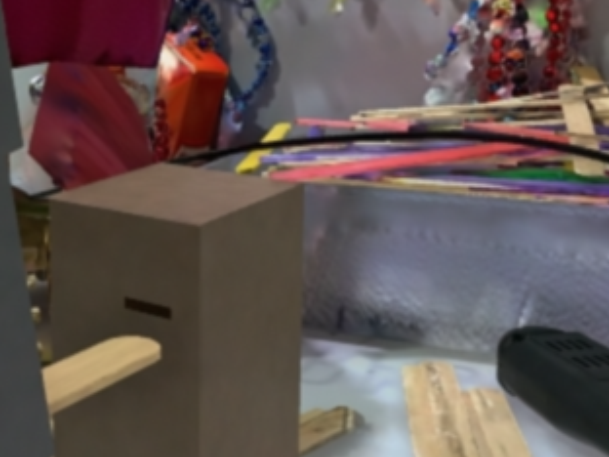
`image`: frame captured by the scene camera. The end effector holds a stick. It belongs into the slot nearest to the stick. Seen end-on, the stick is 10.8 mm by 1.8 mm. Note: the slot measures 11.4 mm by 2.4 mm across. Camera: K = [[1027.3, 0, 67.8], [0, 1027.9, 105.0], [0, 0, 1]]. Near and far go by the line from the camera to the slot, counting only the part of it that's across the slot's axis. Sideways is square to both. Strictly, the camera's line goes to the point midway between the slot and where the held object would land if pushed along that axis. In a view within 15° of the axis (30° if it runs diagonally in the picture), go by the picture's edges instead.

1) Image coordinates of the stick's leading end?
x=147, y=342

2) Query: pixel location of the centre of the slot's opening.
x=147, y=308

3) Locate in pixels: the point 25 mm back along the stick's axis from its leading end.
x=61, y=383

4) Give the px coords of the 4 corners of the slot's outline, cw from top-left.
x=124, y=296, x=171, y=308, x=171, y=319, x=124, y=308

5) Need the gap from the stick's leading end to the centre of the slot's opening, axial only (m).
0.0158 m

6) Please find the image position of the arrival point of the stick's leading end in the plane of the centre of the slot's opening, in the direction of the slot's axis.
x=194, y=318

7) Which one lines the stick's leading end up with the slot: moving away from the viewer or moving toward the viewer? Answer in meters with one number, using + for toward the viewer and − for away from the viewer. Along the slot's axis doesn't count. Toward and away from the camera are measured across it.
-0.0094

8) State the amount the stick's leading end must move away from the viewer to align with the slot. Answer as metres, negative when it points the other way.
0.0094

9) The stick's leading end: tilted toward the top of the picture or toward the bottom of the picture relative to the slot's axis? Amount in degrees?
Down, 1.6°

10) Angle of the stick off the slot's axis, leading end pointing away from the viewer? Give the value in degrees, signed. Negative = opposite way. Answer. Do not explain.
1.3
